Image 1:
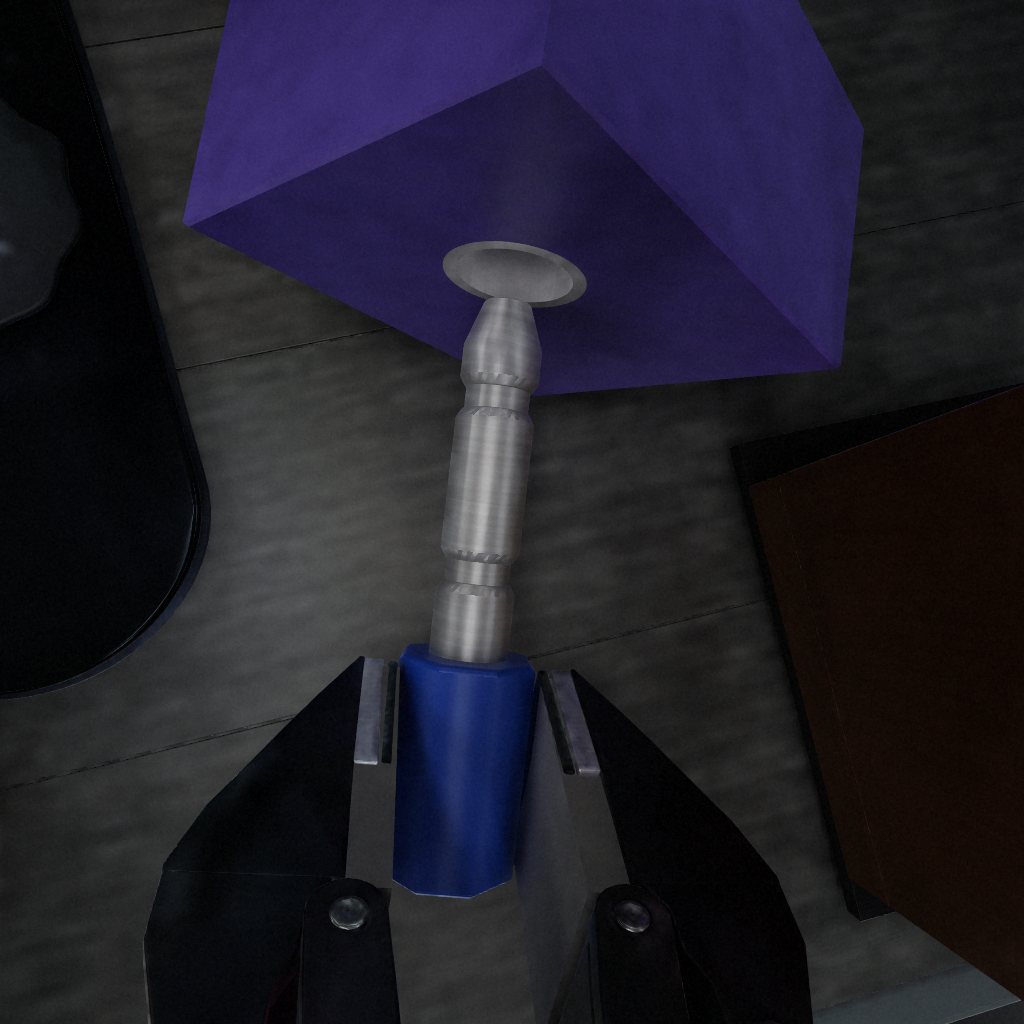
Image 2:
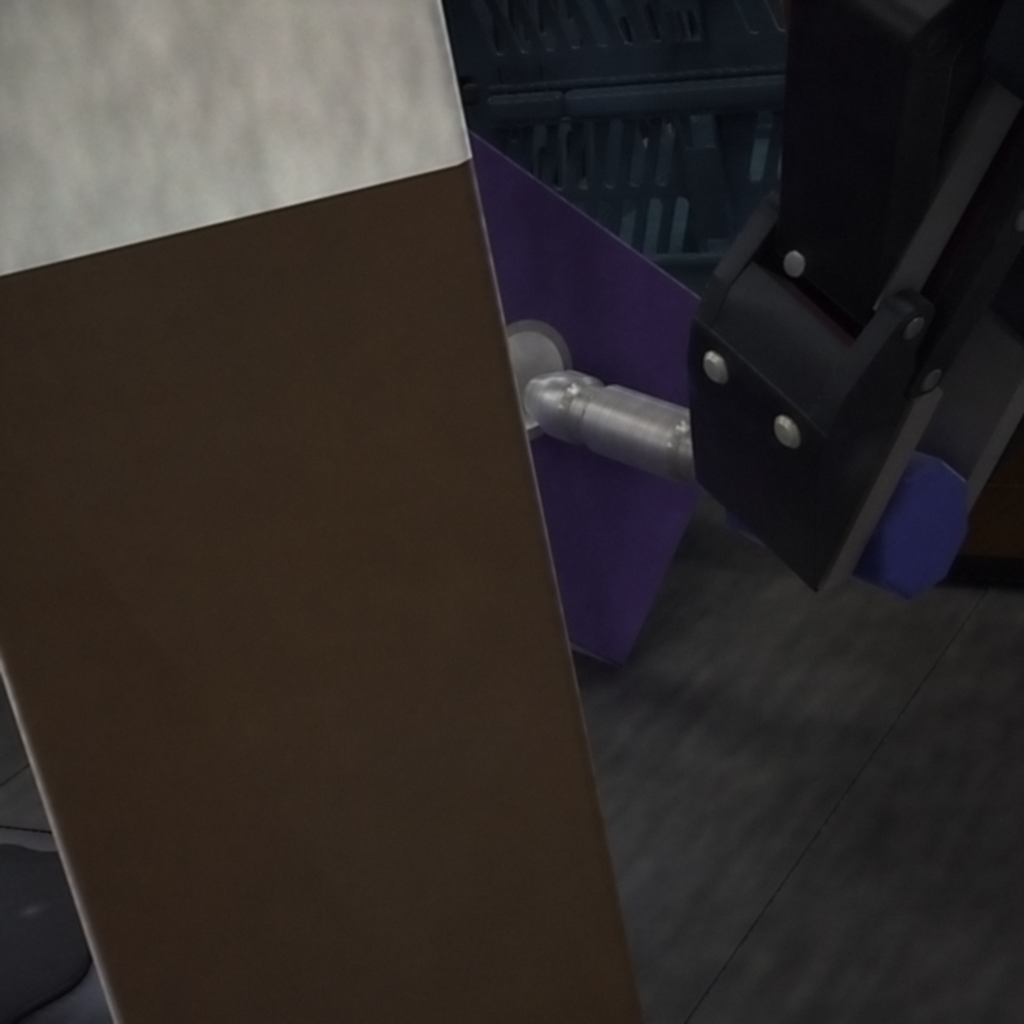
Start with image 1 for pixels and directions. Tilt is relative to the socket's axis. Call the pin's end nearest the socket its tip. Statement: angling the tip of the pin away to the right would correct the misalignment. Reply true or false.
true
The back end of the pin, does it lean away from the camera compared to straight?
Yes
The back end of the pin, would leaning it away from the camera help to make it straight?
No
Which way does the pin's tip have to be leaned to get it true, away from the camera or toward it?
Away
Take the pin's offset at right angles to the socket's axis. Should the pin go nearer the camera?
Yes
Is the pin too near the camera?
No
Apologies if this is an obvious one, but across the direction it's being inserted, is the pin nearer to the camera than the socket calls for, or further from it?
further
